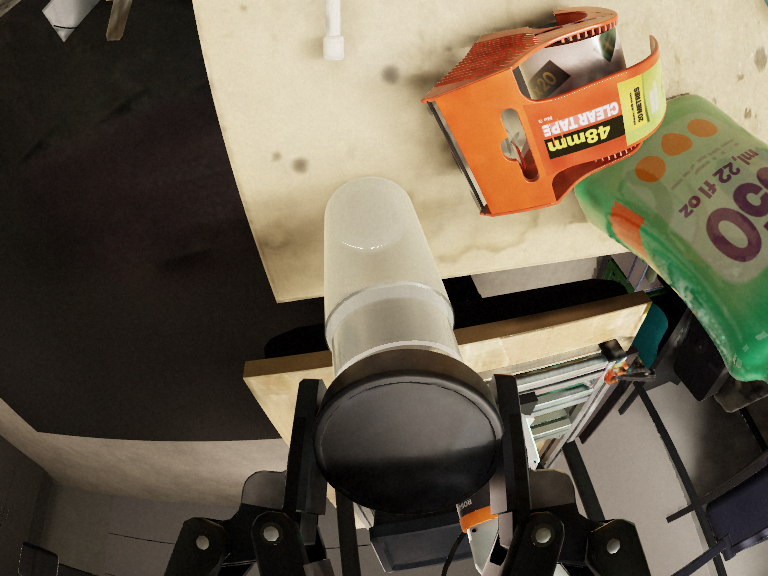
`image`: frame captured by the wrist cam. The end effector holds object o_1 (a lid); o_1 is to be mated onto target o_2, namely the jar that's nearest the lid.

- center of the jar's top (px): (400, 383)
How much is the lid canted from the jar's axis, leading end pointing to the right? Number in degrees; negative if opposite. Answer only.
7
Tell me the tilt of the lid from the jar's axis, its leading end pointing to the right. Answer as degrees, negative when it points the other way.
7
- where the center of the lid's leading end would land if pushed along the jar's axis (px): (399, 382)
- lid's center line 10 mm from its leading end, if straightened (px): (414, 460)
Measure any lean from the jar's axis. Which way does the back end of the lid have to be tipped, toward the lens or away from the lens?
Away from the lens
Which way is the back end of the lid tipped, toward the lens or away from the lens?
Toward the lens
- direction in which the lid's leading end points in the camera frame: [0.06, -0.27, 0.96]
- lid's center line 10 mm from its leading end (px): (407, 451)
